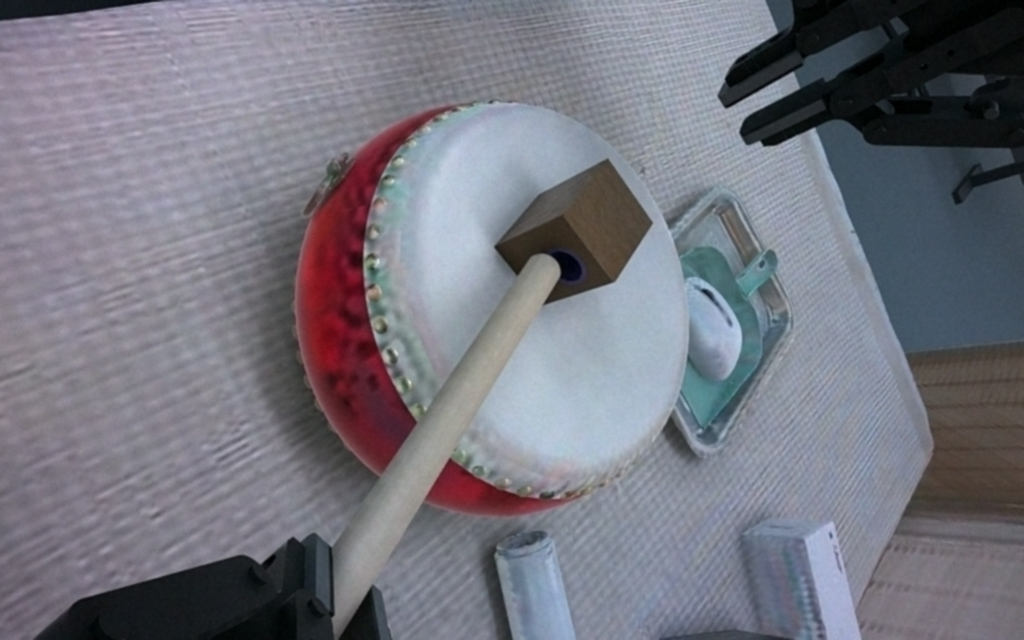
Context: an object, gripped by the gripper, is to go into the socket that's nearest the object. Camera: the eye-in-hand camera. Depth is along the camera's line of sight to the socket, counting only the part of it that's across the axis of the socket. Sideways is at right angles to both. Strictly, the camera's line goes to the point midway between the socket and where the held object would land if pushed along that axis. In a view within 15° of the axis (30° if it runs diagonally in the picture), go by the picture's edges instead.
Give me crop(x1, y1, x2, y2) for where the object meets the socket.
crop(470, 210, 600, 340)
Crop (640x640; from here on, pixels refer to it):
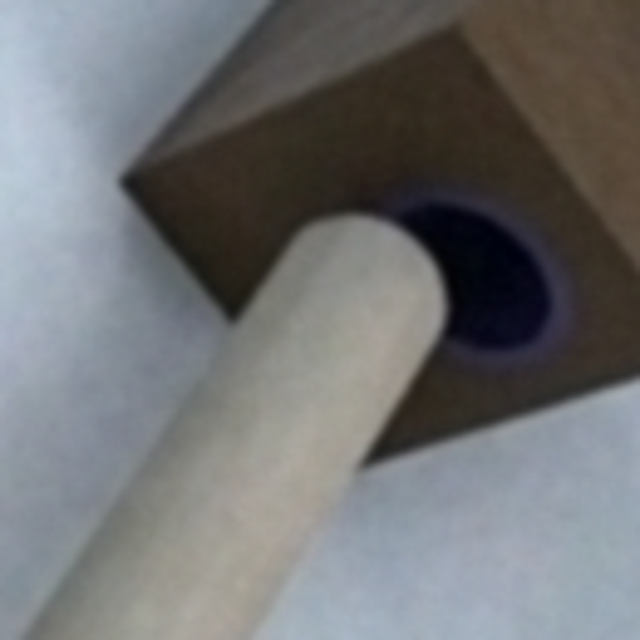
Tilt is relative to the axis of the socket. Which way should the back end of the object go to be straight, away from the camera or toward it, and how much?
Away from the camera, 7 degrees.
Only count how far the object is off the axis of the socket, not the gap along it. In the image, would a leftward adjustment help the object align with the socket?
No
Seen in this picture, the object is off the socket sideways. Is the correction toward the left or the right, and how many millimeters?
Toward the right, 7.0 mm
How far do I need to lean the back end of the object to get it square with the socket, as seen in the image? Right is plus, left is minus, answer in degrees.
-3°
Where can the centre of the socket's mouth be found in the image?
(467, 278)
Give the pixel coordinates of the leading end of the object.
(372, 276)
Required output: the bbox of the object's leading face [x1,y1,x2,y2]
[295, 207, 450, 344]
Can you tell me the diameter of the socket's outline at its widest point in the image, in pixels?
185 px
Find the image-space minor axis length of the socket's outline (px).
122 px
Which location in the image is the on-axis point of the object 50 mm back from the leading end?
(144, 631)
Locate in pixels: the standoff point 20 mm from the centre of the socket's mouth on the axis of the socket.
(366, 416)
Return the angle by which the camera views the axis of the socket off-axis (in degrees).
49°
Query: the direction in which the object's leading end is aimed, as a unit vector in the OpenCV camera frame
[0.41, -0.63, 0.66]
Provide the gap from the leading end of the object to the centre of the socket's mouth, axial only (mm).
5.1 mm
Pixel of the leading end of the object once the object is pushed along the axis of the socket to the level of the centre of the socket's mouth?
(398, 243)
